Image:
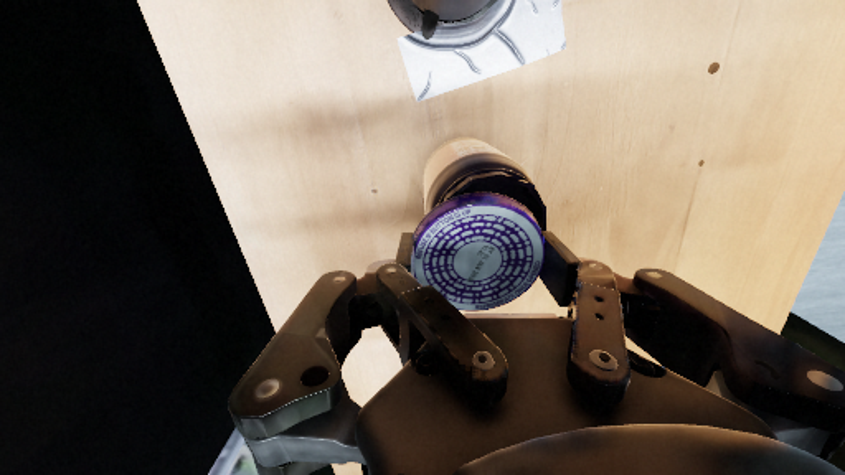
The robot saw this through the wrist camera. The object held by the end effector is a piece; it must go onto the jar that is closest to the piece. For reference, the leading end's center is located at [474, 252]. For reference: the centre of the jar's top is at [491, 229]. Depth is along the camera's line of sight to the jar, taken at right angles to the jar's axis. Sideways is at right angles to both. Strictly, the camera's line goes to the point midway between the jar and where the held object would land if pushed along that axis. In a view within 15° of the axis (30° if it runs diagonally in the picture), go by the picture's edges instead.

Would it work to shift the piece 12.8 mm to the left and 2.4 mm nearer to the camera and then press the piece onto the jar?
No. That move goes the wrong way. Swing the piece's tail end 3° to the right and 7° nearer to the camera, pivoting on its leading end. Shift the piece 12.8 mm to the right and 2.4 mm nearer to the camera. Then slide it straight on.

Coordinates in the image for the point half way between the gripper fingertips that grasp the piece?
[470, 244]

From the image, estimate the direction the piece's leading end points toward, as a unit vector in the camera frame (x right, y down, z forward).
[0.00, -0.52, 0.85]

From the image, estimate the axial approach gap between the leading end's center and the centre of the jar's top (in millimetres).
11.7 mm

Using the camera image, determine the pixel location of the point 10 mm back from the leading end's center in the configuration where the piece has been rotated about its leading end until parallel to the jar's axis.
[478, 261]

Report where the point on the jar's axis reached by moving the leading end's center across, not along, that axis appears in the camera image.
[496, 238]

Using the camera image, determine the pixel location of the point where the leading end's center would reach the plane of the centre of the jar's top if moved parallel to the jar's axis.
[471, 242]
